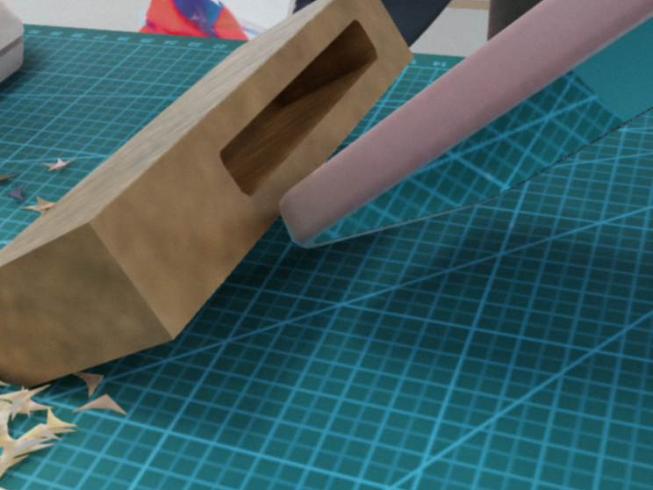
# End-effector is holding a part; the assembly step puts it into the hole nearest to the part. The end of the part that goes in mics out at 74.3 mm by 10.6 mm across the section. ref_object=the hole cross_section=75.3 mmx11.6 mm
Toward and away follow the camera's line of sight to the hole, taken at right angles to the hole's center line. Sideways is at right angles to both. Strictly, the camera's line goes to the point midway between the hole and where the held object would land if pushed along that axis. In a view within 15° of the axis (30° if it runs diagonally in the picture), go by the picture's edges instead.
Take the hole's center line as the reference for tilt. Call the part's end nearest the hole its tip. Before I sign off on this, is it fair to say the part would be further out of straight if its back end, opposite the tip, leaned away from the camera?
No
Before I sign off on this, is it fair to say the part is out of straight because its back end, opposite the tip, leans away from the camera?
No
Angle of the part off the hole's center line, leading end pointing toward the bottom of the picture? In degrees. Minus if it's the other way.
10
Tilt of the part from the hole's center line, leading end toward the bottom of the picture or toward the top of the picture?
down
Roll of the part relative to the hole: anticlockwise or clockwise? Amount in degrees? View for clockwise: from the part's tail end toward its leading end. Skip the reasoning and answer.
clockwise, 26 degrees
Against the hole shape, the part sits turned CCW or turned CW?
CW
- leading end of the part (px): (384, 207)
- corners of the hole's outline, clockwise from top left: (216, 154), (356, 17), (379, 55), (247, 200)
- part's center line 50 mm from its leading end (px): (557, 96)
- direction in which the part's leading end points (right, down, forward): [-0.51, 0.35, 0.79]
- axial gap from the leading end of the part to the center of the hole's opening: 7.5 mm
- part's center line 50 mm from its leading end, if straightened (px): (591, 127)
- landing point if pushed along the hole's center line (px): (359, 217)
